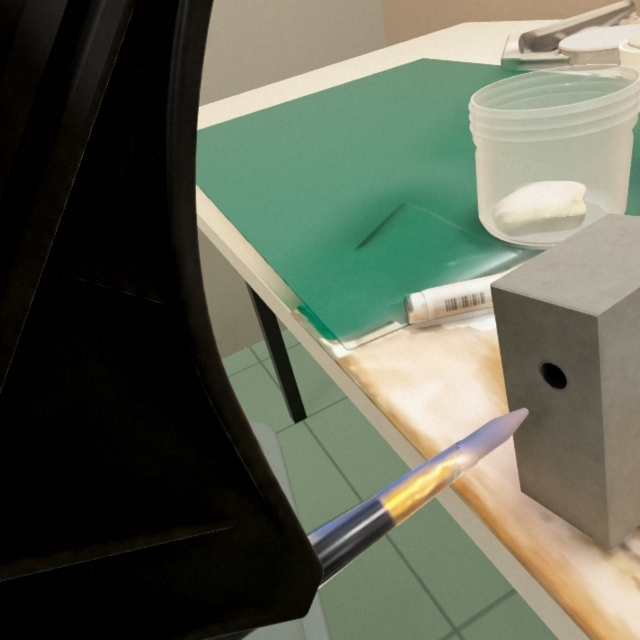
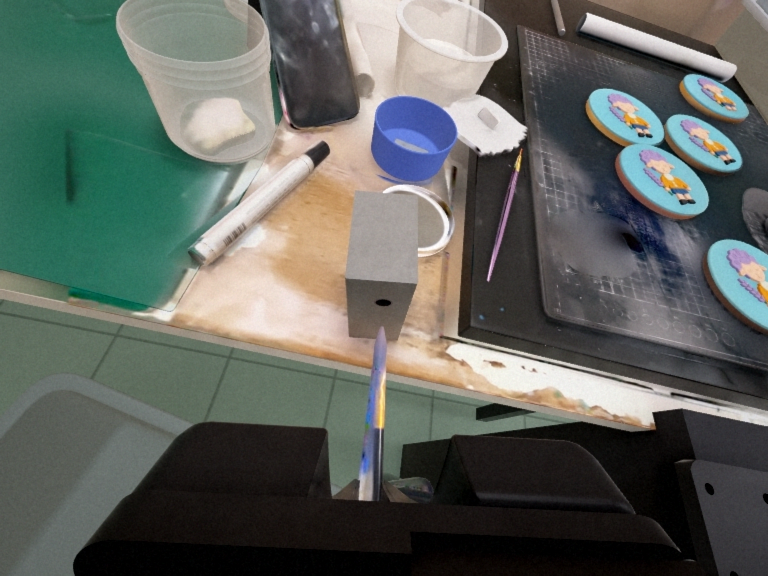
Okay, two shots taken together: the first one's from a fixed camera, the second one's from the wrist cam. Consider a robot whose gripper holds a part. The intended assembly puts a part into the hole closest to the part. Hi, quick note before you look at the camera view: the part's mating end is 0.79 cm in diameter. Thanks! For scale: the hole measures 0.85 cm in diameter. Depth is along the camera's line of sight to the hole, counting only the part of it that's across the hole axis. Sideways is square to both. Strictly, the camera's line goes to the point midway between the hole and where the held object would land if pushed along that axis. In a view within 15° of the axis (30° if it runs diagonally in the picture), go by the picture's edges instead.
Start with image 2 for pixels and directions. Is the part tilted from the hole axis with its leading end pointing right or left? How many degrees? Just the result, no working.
Right, 1 degree
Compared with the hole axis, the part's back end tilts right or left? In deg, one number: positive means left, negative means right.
1
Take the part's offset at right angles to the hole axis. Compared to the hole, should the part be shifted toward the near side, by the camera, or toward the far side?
Toward the near side, 5 mm.
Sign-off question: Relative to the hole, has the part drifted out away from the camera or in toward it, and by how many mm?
Out away from the camera, 5 mm
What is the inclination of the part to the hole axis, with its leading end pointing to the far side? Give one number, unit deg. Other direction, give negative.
0
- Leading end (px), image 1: (526, 410)
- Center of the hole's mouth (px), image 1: (553, 376)
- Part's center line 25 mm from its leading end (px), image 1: (458, 458)
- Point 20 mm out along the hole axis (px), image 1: (503, 411)
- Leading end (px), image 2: (381, 327)
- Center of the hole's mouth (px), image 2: (383, 302)
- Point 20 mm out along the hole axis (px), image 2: (381, 338)
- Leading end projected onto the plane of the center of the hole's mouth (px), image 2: (382, 306)
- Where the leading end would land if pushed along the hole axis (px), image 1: (555, 389)
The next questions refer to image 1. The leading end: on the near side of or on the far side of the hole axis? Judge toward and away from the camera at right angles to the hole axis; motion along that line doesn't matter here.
Far side
